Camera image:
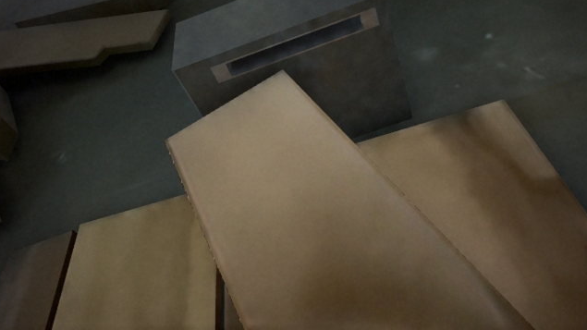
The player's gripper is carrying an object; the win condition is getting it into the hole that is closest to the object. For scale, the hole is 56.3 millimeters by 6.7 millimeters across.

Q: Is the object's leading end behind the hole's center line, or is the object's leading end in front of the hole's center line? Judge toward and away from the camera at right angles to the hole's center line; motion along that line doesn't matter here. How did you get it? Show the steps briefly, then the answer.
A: Leading end at (226, 108), hole at (294, 46)
Gap along the axis ≈ 11.3 mm
Pushed straight in, it lands at (226, 91)
Its miss has a component of 36.1 px away from the viewer
Scale that way ≈ 2.05 px/mm
Offset = 36.1 / 2.05 = 17.6 mm
So: Behind
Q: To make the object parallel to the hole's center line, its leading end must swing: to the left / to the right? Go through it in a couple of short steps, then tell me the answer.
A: Leading end at (226, 108)
50 mm back along its center line: (274, 179)
If it were straight, that would be at (231, 204)
The difference has a component of 46.9 px to the right
At about 3.11 px/mm, that's 46.9 / 3.11 = 15.1 mm
Its rear end leans asin(15.1 / 50) = 18° that way, so its leading end points to the left
So: Right
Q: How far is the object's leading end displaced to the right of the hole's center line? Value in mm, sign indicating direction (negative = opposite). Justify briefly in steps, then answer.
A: Leading end at (226, 108), hole at (294, 46)
Gap along the axis ≈ 11.3 mm
Pushed straight in, it lands at (226, 91)
Its miss has a component of 73.6 px to the left
Scale that way ≈ 2.47 px/mm
Offset = 73.6 / 2.47 = 29.8 mm
So: -29.8
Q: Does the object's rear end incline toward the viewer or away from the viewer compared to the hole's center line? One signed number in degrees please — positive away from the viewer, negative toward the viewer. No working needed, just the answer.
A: -7
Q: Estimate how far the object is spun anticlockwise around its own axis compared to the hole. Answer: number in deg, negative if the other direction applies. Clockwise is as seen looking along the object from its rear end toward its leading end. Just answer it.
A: 1
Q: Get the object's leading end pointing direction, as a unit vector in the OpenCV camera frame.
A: [-0.42, -0.50, 0.76]
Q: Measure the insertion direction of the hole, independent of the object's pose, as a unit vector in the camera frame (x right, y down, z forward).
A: [-0.14, -0.65, 0.74]
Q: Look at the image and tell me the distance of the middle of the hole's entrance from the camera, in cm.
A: 20.0 cm
